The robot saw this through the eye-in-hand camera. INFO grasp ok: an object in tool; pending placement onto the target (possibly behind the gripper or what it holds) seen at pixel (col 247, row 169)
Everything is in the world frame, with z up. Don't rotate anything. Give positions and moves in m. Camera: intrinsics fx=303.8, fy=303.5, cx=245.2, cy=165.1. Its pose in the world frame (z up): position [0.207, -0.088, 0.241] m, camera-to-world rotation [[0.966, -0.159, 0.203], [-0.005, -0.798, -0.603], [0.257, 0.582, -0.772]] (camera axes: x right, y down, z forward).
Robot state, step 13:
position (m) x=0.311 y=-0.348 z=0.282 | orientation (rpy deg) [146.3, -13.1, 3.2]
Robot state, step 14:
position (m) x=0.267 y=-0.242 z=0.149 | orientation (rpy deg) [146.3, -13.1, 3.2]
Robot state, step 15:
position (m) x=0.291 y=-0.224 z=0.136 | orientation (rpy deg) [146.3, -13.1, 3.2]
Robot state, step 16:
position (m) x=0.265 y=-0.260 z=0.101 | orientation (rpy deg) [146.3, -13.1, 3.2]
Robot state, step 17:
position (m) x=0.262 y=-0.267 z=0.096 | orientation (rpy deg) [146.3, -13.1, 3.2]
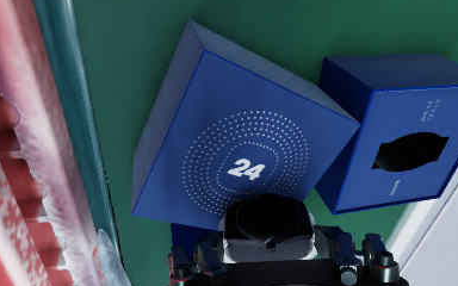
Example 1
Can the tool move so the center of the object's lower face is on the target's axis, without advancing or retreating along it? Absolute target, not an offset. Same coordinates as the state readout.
x=0.251 y=-0.246 z=0.096

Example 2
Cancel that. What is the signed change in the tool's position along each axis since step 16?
x=-0.003 y=-0.007 z=-0.005

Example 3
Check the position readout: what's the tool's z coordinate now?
0.096 m
